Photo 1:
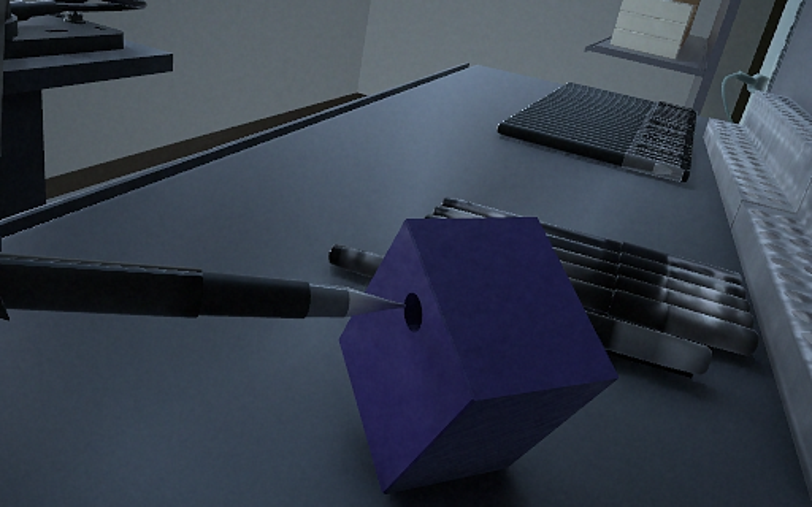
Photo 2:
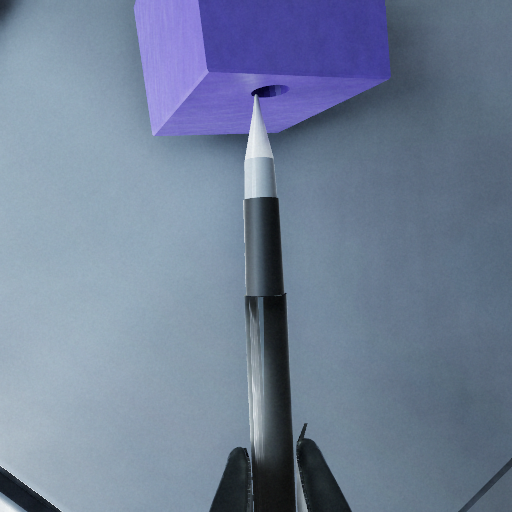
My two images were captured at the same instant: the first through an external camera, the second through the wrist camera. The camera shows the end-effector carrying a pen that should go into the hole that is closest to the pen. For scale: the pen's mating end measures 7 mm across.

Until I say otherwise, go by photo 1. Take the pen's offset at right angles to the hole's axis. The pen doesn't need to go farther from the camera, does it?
No, it doesn't.
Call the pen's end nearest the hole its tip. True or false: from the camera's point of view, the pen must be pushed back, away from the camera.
False
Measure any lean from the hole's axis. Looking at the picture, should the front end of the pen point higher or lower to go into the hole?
higher
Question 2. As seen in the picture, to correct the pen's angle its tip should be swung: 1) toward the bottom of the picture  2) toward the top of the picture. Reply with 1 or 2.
2
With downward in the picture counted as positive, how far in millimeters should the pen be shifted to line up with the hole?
+1.6 mm
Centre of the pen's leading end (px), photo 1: x=405, y=305
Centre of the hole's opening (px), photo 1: x=412, y=312
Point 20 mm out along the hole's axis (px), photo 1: x=329, y=319
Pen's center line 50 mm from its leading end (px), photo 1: x=177, y=291
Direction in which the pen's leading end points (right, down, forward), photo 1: [0.89, 0.09, 0.44]
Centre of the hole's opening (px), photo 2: x=270, y=91
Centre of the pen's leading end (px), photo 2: x=256, y=95
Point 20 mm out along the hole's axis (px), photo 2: x=280, y=179
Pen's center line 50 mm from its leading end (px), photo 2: x=266, y=311
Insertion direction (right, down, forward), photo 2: [-0.12, -0.99, -0.12]
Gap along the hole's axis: 0.3 mm
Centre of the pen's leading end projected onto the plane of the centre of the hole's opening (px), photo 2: x=256, y=93
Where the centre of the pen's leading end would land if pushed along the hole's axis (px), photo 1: x=406, y=305
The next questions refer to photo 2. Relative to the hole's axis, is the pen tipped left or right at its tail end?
Left
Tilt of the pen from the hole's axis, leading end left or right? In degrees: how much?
Right, 3.9 deg
